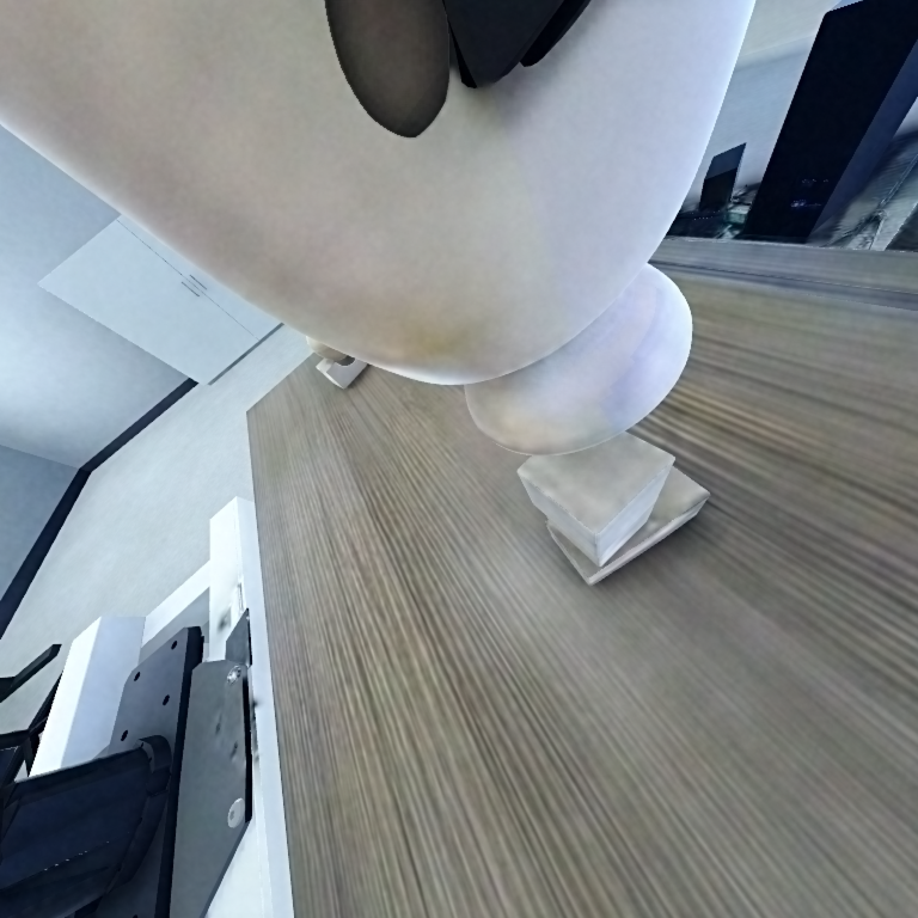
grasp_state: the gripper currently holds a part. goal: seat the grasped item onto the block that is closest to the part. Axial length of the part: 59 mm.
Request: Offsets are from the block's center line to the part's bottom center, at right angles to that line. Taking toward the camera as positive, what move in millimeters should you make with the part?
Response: 5.6 mm
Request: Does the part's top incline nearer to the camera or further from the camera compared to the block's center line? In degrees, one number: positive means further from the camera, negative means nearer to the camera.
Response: -7
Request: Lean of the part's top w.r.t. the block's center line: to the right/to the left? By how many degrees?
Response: Left, 12°
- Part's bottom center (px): [557, 364]
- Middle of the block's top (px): [587, 463]
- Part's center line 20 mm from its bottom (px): [514, 283]
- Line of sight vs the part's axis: 43°
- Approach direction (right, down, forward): [0.39, 0.48, 0.78]
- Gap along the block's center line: 33.2 mm
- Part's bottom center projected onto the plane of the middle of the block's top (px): [569, 448]
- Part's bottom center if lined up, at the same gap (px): [584, 380]
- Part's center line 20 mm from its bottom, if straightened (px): [542, 260]
